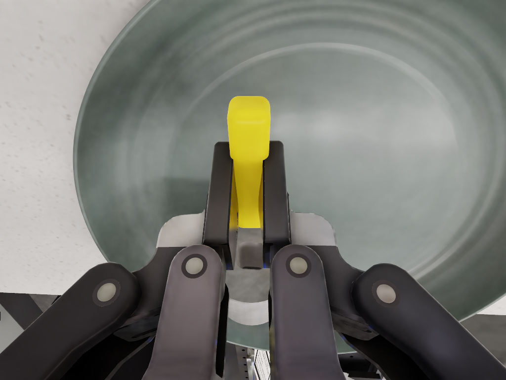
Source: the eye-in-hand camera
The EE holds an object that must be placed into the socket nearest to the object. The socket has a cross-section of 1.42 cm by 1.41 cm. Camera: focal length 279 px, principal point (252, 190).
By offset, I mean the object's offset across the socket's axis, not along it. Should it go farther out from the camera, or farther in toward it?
Farther in toward the camera, 2.5 mm.

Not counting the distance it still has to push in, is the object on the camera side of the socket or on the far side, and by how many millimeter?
On the far side, 2.5 mm.

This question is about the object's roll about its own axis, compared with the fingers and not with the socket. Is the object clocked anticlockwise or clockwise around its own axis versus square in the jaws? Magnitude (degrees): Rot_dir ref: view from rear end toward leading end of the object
Clockwise, 1°

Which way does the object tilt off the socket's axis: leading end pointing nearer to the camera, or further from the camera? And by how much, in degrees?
Nearer, 5°

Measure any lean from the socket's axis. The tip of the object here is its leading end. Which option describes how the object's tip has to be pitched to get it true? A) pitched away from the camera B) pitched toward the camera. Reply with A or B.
A

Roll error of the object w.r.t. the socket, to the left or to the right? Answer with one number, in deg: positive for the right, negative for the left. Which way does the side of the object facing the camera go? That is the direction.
3

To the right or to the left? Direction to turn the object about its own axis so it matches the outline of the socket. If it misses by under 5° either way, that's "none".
none
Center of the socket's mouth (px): (251, 255)
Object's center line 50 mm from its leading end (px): (249, 112)
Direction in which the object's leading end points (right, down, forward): [0.00, 0.68, 0.73]
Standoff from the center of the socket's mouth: 30.0 mm
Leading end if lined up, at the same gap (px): (250, 224)
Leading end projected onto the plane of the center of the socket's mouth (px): (251, 250)
